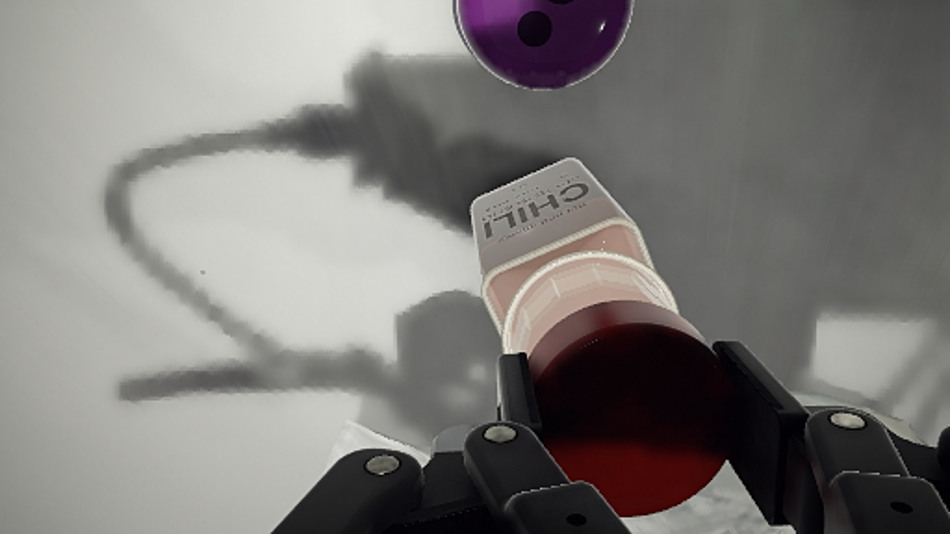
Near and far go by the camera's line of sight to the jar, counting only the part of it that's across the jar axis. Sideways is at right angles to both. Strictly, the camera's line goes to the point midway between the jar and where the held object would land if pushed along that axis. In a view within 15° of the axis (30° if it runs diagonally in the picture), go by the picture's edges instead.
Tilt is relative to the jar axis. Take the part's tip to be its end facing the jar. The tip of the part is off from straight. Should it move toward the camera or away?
toward
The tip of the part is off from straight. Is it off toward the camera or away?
away
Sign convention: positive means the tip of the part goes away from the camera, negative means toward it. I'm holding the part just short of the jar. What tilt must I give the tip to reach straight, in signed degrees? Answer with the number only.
-3
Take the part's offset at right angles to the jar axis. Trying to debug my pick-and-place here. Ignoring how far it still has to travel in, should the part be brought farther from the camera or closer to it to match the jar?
Closer
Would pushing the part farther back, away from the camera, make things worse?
Yes
